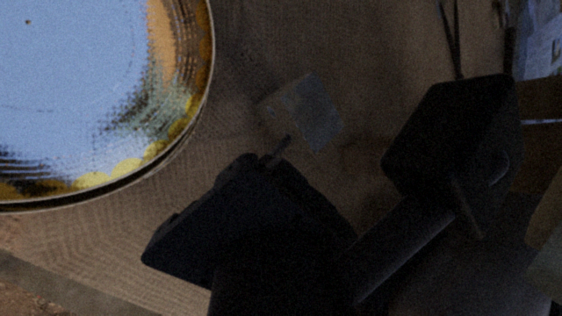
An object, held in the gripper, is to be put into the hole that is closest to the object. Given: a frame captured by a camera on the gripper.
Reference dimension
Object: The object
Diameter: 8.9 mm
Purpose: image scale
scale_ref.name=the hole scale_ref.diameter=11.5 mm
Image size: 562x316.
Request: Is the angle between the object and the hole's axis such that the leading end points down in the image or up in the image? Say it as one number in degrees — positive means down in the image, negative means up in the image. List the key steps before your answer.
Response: Leading end at (287, 140)
20 mm back along its center line: (275, 152)
If it were straight, that would be at (273, 152)
The difference has a component of 1.3 px down in the image
At about 1.01 px/mm, that's 1.3 / 1.01 = 1.3 mm
Its rear end leans asin(1.3 / 20) = 4° that way, so its leading end points up in the image
So: -4
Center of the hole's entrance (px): (288, 136)
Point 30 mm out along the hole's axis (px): (266, 154)
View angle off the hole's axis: 70°
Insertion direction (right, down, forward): [0.72, -0.65, 0.24]
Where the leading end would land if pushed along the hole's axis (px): (289, 138)
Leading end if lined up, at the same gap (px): (285, 137)
